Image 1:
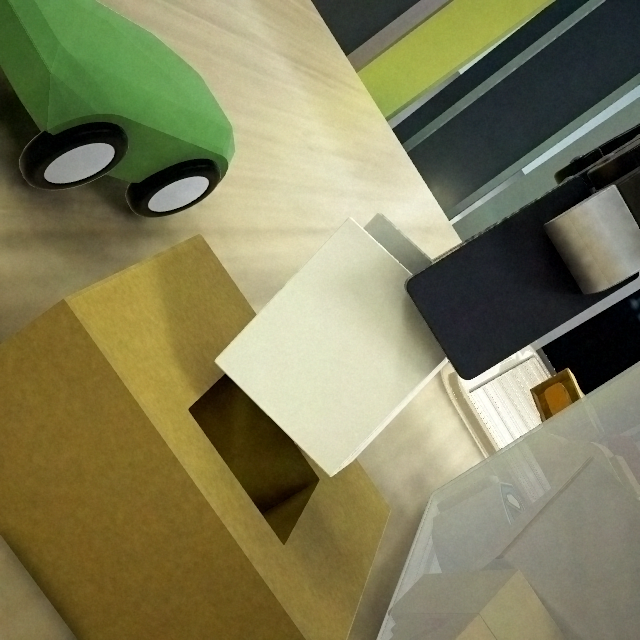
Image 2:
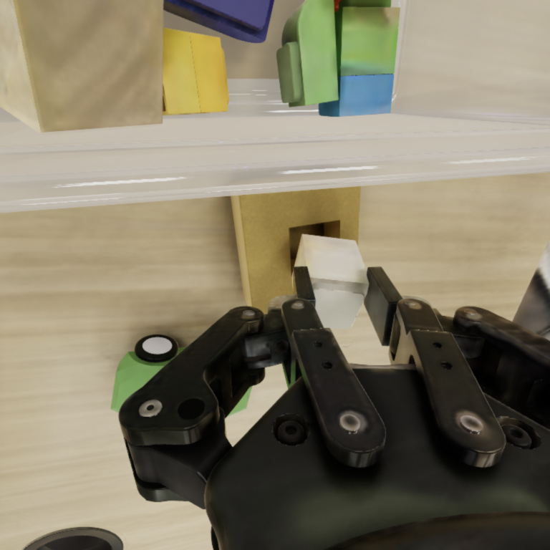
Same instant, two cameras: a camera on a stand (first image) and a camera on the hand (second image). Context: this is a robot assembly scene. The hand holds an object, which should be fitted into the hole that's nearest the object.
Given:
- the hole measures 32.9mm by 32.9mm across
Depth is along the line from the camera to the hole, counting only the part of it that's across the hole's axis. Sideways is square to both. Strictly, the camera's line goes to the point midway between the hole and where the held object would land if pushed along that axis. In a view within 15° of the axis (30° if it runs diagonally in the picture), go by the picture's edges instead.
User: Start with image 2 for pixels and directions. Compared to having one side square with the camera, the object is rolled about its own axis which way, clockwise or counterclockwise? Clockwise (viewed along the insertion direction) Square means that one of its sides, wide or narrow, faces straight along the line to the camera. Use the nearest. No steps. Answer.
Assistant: clockwise
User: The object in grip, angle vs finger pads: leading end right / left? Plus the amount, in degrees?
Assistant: 1° left
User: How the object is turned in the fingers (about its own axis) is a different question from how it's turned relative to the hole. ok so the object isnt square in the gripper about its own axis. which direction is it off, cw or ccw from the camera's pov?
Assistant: cw
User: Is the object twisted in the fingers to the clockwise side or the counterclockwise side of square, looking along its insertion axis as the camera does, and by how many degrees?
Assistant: the clockwise side, 10 degrees
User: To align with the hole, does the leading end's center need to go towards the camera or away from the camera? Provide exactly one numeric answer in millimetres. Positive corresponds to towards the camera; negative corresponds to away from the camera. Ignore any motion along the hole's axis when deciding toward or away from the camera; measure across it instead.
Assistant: 3
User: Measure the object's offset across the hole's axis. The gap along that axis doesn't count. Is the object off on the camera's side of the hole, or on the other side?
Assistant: the other side
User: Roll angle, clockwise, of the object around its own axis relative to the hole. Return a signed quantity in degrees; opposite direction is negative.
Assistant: 11
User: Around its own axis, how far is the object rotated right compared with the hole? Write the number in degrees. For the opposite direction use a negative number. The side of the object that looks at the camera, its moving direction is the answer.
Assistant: 11
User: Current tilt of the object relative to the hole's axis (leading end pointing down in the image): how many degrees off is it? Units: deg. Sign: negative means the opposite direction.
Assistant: -20
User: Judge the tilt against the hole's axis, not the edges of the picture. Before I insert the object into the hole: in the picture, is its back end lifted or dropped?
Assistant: Dropped
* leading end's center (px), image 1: (286, 415)
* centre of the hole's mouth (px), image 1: (259, 447)
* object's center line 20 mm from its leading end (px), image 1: (353, 345)
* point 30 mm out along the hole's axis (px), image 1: (375, 376)
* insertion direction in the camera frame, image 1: [-0.80, 0.52, 0.31]
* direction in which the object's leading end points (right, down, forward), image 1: [-0.68, 0.73, 0.07]
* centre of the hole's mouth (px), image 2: (315, 249)
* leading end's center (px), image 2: (322, 259)
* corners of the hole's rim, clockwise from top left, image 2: (288, 227), (340, 219), (339, 268), (291, 277)
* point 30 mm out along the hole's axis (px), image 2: (335, 268)
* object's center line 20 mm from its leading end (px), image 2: (326, 280)
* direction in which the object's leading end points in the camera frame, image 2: [-0.01, -0.64, 0.77]
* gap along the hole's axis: 10 mm
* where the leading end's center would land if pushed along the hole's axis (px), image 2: (316, 253)
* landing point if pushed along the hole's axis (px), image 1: (250, 437)
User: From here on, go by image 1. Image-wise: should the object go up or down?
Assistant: Down
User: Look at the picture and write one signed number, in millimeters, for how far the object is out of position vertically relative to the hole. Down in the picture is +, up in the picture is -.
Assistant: -3 mm
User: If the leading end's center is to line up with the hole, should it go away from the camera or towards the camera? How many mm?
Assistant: 1 mm away
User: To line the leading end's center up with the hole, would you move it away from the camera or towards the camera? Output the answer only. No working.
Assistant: away
